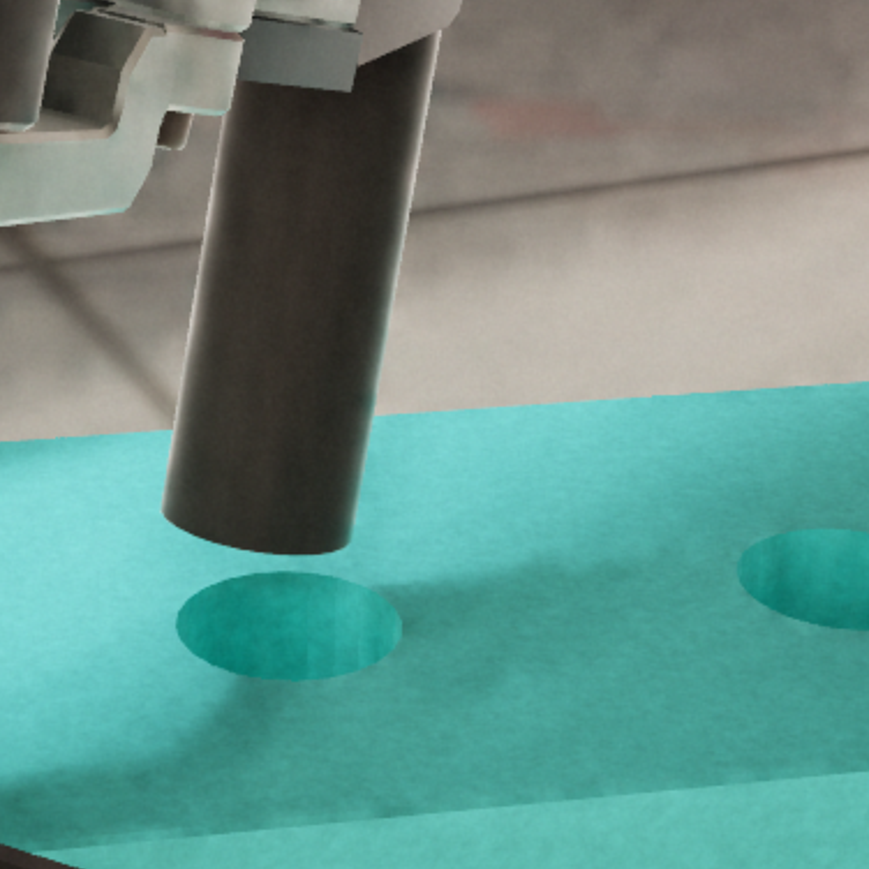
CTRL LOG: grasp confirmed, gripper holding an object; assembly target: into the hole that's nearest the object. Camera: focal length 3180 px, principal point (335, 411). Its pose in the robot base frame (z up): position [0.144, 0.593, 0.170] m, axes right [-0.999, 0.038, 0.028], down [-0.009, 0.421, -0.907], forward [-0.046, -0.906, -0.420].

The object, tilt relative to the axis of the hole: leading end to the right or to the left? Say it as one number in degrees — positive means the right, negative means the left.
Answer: -8
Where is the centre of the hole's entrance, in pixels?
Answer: (288, 624)
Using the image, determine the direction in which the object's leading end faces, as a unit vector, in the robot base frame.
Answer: [0.14, 0.17, -0.97]
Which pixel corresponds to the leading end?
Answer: (256, 524)
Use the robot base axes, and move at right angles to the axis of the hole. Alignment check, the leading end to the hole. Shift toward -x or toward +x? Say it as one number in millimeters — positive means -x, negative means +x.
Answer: 3.5
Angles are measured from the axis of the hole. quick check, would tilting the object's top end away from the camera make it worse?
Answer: yes
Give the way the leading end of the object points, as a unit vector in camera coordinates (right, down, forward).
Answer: [-0.16, 0.95, 0.25]
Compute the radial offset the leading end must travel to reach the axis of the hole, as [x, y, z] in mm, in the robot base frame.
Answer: [-3.5, -2.8, 0.0]
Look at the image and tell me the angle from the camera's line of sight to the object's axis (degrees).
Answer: 73°
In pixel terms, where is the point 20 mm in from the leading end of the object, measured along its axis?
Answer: (289, 324)
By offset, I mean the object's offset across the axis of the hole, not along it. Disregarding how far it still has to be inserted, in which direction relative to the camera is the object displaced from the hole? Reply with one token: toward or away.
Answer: toward
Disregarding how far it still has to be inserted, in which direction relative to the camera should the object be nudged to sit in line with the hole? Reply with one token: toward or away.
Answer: away
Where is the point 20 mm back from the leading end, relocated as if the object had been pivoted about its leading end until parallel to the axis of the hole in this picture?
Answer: (260, 334)
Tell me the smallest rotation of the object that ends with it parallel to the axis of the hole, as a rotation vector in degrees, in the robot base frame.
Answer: [-10, 8, 0]
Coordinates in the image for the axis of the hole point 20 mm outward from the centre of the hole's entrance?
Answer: (293, 441)
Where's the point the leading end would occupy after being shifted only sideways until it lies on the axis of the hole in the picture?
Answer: (291, 511)
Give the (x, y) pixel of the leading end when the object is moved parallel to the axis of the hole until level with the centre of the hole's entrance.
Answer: (254, 637)
